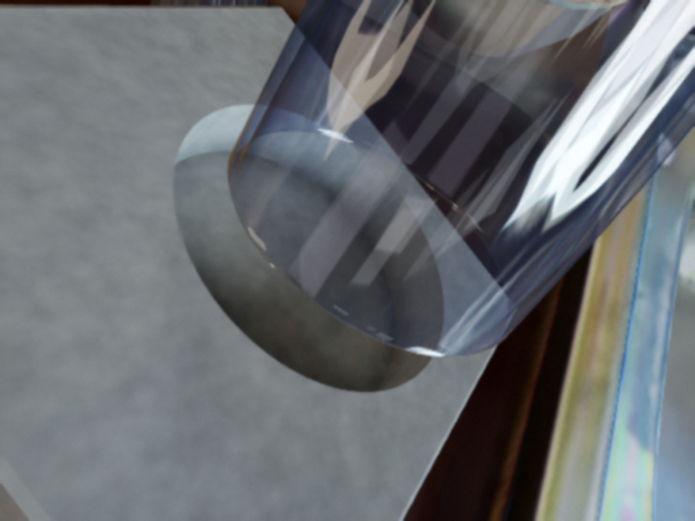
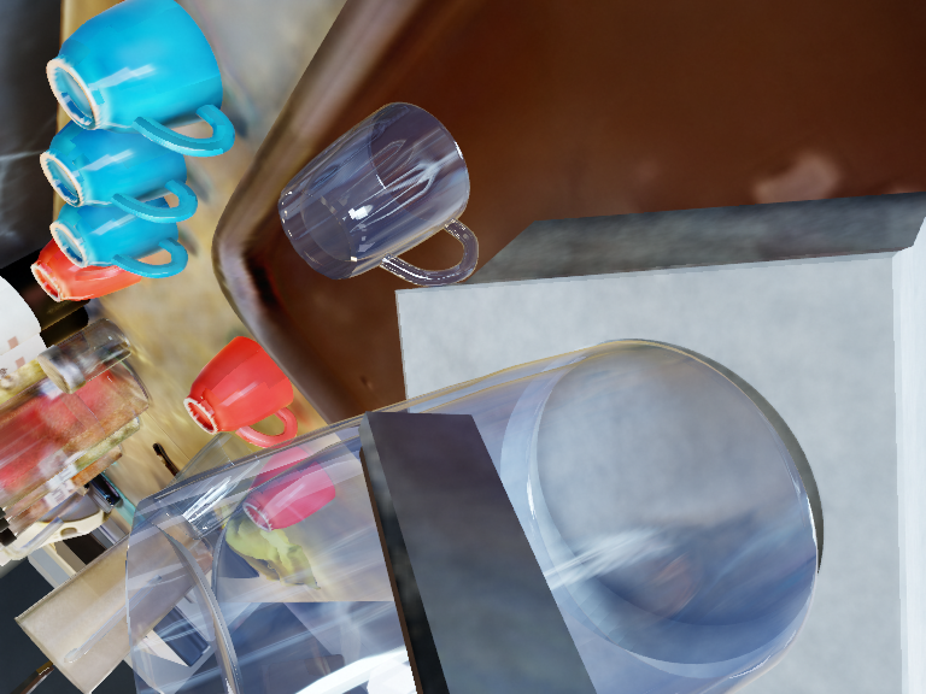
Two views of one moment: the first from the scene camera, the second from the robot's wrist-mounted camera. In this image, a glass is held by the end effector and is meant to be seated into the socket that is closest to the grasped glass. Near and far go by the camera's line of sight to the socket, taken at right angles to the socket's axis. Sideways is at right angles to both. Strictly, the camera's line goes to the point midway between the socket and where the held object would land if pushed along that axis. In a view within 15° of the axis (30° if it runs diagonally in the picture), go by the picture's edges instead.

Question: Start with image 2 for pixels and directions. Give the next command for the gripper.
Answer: Swing the glass's rear end 15° right, pivoting on its leading end. Move the glass 6.1 mm left and 3.8 mm down in the image. Then push it straight in.
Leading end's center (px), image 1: (379, 227)
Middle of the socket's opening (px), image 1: (329, 234)
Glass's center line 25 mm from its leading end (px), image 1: (436, 145)
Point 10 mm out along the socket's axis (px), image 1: (354, 212)
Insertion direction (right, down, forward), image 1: [-0.62, 0.49, 0.62]
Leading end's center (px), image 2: (646, 509)
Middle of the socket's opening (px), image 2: (639, 502)
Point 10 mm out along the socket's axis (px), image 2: (622, 516)
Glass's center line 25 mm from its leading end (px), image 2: (572, 539)
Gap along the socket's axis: 11.1 mm
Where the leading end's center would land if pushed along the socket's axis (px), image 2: (664, 493)
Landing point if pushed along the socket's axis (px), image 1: (351, 250)
